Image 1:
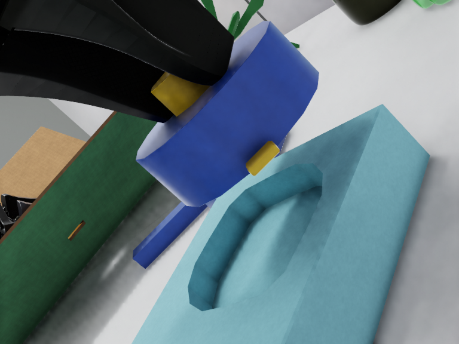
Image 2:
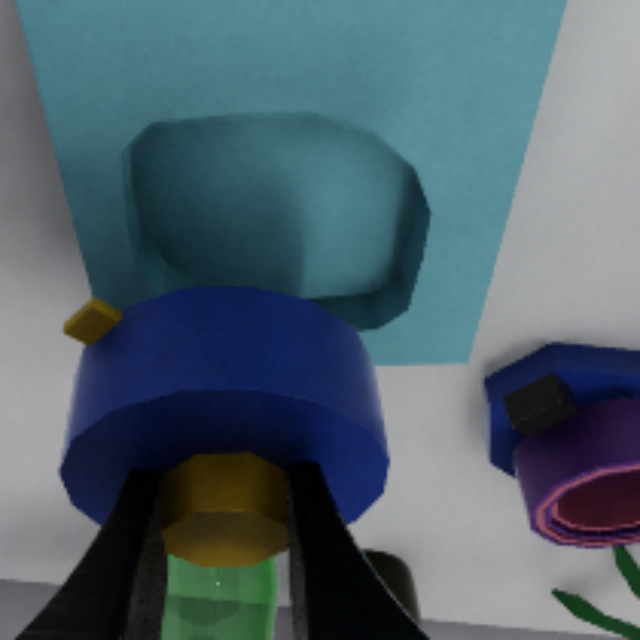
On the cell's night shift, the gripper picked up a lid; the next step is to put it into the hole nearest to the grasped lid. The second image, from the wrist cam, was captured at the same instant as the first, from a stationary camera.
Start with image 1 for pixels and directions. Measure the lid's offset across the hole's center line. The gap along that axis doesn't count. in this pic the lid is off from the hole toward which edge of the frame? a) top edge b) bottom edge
a
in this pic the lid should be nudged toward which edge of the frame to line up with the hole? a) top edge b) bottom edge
b
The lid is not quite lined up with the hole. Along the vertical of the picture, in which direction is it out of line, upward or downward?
Upward
